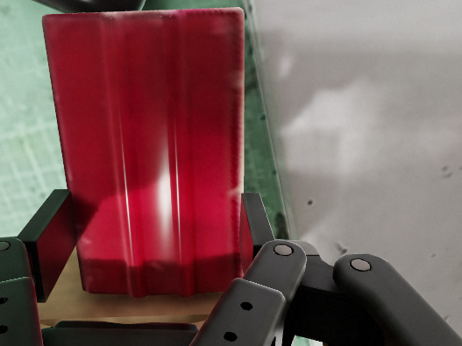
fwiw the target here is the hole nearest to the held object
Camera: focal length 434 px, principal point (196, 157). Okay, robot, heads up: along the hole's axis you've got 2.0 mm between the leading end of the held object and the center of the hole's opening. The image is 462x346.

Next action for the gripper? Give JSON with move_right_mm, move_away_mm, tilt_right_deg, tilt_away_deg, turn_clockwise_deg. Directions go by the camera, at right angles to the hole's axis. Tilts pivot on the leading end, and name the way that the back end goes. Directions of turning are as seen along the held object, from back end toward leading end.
{"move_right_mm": -15.2, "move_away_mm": -10.5, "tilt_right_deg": -1, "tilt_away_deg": 0, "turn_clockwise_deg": 0}
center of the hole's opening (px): (124, 324)
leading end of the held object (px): (162, 294)
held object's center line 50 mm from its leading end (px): (153, 175)
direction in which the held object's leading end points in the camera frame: [0.04, 0.94, 0.35]
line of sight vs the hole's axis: 49°
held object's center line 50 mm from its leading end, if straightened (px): (151, 175)
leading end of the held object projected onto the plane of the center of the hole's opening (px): (162, 298)
